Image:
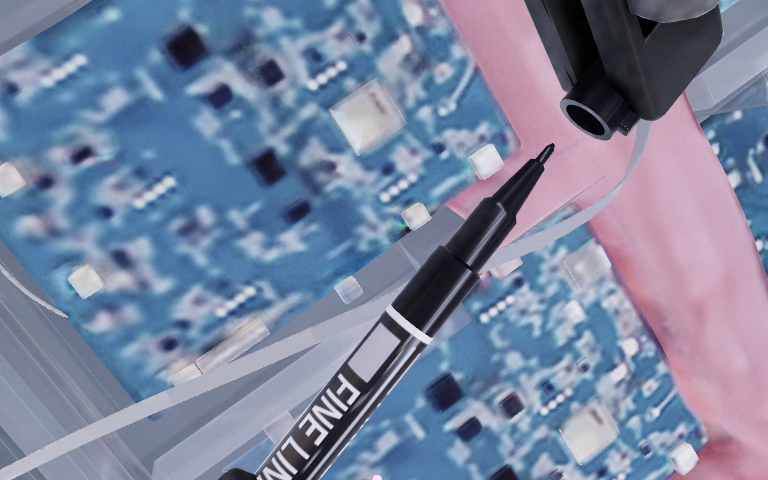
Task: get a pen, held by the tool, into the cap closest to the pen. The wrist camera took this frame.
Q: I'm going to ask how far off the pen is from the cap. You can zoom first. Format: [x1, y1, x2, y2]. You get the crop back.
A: [440, 50, 660, 270]
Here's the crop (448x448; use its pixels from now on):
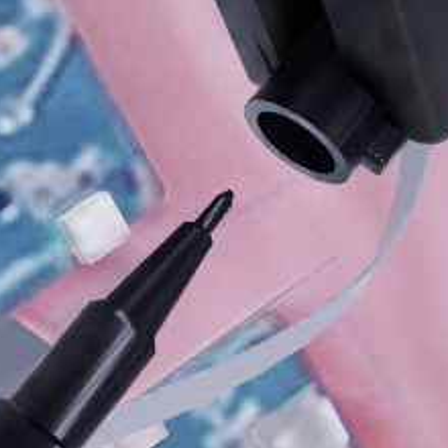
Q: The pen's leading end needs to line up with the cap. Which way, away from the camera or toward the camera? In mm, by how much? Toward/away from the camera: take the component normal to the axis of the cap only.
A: 0 mm
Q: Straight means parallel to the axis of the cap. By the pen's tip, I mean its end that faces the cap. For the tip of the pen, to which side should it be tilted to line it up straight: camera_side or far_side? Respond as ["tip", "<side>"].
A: ["tip", "far_side"]
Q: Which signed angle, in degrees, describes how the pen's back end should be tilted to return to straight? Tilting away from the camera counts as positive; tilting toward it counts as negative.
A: -8°
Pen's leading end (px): (231, 191)
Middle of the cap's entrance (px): (296, 142)
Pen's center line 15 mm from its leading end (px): (122, 327)
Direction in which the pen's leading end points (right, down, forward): [0.62, -0.78, -0.04]
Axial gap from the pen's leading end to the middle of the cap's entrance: 7 mm
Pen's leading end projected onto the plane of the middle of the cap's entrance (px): (280, 131)
